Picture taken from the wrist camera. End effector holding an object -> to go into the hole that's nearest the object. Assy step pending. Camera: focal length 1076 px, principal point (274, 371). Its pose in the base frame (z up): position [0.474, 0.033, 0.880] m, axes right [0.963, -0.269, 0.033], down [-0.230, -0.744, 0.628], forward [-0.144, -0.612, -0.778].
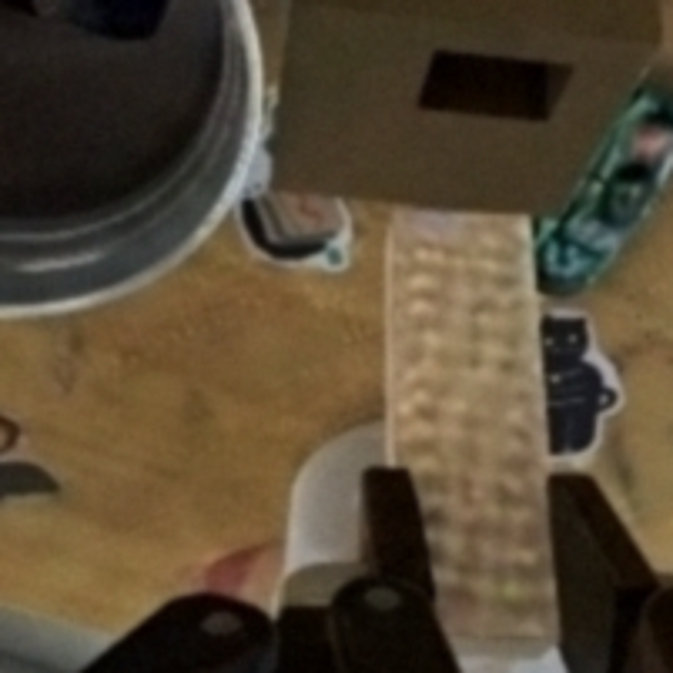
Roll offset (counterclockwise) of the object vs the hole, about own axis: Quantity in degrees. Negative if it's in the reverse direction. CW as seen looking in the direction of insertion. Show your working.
Across its leading end, its midline runs from (388, 233) to (522, 236)
Matched to the hole, that would run from (388, 229) to (521, 239)
So it's rolled about 5° counterclockwise
Answer: +5
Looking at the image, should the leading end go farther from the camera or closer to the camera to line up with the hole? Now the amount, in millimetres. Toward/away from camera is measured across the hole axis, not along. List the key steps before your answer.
Leading end at (455, 234), hole at (493, 87)
Gap along the axis ≈ 32.8 mm
Pushed straight in, it lands at (456, 91)
Its miss has a component of 1.6 px farther from the camera
Scale that way ≈ 3.38 px/mm
Offset = 1.6 / 3.38 = 0.5 mm
Answer: 0.5 mm closer
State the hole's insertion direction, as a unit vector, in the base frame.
[0.22, 0.40, -0.89]
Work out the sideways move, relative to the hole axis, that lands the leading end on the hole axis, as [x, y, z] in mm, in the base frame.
[6.9, -0.6, 1.4]
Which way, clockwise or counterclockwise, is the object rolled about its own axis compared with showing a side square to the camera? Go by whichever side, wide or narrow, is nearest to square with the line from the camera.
Clockwise
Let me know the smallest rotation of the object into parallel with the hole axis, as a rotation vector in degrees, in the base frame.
[1, -2, -1]
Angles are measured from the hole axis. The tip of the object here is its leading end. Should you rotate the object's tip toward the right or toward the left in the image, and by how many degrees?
Toward the right, 2°
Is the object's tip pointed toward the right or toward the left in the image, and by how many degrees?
Toward the left, 2°
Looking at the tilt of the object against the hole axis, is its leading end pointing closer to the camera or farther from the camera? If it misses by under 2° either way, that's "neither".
neither
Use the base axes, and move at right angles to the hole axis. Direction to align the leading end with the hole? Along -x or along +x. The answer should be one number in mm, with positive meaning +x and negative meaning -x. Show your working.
Move right ≈ 7.1 mm, along [0.97, -0.15, 0.17]
Move farther from the camera ≈ -0.5 mm, along [-0.06, -0.90, -0.42]
x: 7.1 × 0.97 + -0.5 × -0.06 = 6.9 mm
Answer: +6.9
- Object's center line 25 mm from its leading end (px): (460, 356)
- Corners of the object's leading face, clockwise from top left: (391, 209), (530, 212), (515, 258), (384, 254)
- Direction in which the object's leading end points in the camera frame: [0.04, -0.89, 0.45]
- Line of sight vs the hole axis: 50°
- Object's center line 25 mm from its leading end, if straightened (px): (454, 358)
